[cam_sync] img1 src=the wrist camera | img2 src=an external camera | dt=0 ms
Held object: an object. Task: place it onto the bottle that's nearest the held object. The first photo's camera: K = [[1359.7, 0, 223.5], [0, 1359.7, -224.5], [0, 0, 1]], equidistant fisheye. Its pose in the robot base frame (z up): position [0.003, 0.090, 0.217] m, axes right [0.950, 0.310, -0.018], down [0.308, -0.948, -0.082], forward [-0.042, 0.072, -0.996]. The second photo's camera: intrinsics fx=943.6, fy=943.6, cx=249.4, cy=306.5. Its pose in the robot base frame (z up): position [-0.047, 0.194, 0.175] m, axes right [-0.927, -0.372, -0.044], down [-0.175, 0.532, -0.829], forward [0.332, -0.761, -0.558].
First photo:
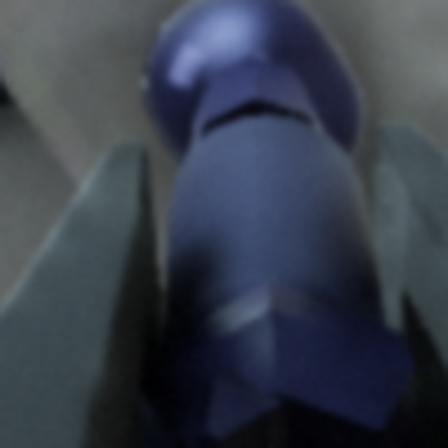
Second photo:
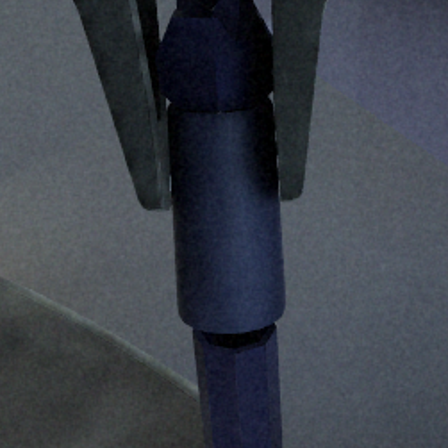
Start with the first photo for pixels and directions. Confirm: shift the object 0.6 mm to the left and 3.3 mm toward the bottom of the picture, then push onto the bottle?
No. That move goes the wrong way. Swing the object's rear end 8 deg toward the top of the picture, pivoting on its leading end. Move the object 0.6 mm to the left and 3.3 mm toward the top of the picture. Then push it straight on.
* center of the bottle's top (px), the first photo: (260, 170)
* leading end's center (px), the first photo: (266, 204)
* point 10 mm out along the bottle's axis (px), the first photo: (261, 190)
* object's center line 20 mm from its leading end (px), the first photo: (271, 282)
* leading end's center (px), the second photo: (232, 309)
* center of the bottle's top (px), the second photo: (234, 328)
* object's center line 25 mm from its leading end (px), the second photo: (224, 184)
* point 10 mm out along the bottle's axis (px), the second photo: (231, 284)
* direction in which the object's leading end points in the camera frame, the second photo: [0.05, 0.90, 0.43]
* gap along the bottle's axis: 2.2 mm
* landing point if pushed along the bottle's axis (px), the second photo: (232, 318)
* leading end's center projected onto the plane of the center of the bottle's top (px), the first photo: (266, 199)
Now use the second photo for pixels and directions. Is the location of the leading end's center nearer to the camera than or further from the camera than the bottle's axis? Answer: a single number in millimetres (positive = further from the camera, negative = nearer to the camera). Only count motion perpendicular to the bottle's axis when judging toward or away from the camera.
3.3
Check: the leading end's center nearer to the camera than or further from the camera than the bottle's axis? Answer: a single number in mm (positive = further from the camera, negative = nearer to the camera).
3.3
